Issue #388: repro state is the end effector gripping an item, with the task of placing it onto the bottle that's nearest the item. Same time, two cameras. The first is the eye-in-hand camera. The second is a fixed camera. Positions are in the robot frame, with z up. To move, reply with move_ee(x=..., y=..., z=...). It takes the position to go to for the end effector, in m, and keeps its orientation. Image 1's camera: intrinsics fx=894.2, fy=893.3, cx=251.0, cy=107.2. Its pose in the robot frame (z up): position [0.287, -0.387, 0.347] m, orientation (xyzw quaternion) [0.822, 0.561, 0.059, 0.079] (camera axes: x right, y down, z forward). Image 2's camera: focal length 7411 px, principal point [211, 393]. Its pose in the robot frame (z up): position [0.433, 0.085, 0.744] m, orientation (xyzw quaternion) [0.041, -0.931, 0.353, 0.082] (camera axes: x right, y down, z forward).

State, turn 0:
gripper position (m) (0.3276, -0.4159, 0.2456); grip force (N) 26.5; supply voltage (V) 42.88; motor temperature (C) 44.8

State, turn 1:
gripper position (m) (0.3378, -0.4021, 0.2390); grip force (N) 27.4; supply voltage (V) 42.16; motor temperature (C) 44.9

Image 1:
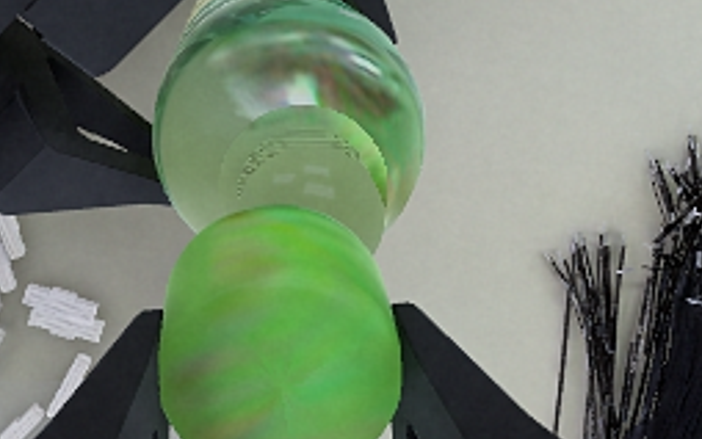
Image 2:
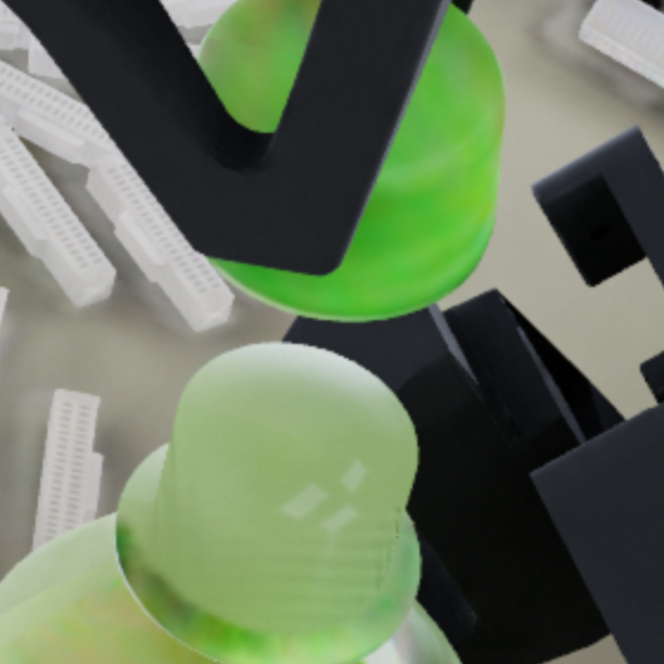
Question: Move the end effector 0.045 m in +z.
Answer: move_ee(x=0.3378, y=-0.4021, z=0.2840)
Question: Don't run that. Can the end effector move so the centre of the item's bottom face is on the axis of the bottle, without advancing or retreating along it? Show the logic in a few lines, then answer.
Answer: Now at (0.3378, -0.4021, 0.2390)
Move by (-0.0009, 0.0075, 0.0000)
x: 0.3378 - 0.0009 = 0.3369
y: -0.4021 + 0.0075 = -0.3946
z: 0.2390 + 0.0000 = 0.2390
=> move_ee(x=0.3369, y=-0.3946, z=0.2390)
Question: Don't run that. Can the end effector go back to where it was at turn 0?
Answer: move_ee(x=0.3276, y=-0.4159, z=0.2456)
